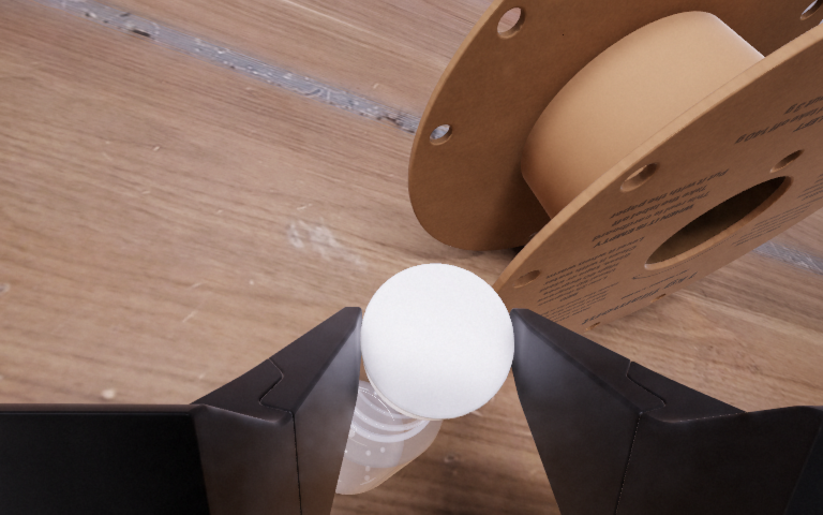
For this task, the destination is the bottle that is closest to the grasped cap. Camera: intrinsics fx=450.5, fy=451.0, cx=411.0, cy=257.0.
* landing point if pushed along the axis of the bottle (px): (420, 360)
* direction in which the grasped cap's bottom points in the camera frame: [-0.06, 0.34, 0.94]
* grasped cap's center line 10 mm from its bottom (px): (434, 341)
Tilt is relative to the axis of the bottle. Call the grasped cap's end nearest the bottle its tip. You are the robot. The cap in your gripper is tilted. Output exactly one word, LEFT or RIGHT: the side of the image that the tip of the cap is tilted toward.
RIGHT
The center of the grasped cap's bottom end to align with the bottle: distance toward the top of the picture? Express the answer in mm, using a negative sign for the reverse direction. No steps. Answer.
-1.3
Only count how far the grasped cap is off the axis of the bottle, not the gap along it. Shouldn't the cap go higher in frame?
No
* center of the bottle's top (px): (401, 362)
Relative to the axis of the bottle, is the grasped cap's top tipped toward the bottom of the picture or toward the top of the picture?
down
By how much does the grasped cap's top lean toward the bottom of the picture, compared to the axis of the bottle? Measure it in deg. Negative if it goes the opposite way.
16
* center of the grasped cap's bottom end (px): (430, 348)
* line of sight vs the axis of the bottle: 28 degrees
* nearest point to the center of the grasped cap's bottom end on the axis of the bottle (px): (410, 350)
